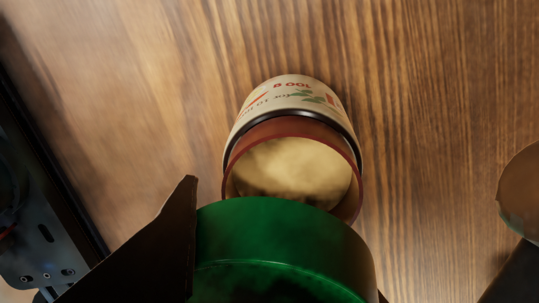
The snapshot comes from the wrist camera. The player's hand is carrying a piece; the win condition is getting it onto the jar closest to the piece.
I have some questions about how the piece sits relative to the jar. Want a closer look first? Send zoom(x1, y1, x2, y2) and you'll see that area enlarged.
zoom(120, 23, 400, 303)
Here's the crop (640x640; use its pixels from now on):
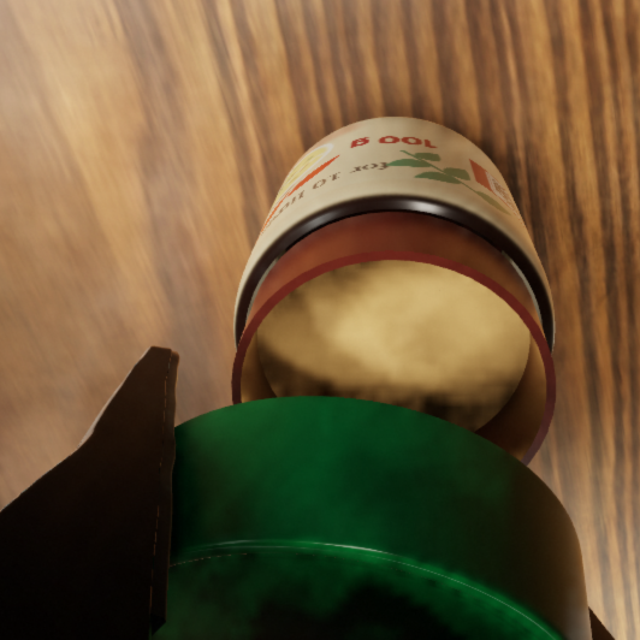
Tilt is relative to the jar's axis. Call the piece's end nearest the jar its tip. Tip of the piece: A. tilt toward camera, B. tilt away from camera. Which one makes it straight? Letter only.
B
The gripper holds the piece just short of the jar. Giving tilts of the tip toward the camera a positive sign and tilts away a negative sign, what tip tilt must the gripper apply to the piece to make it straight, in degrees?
-10°
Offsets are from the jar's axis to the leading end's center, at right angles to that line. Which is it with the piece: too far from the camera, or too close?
Too far from the camera, 4.7 mm.
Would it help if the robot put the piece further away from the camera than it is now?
No
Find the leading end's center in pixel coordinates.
(340, 565)
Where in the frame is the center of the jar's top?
(391, 399)
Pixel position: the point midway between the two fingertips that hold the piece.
(331, 466)
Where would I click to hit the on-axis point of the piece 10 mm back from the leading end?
(332, 629)
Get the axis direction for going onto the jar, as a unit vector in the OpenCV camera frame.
[0.06, -0.44, 0.89]
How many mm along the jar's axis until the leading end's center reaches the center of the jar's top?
36.4 mm
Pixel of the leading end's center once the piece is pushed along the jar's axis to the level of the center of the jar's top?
(353, 418)
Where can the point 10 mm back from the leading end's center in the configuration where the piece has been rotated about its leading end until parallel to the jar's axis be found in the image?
(336, 621)
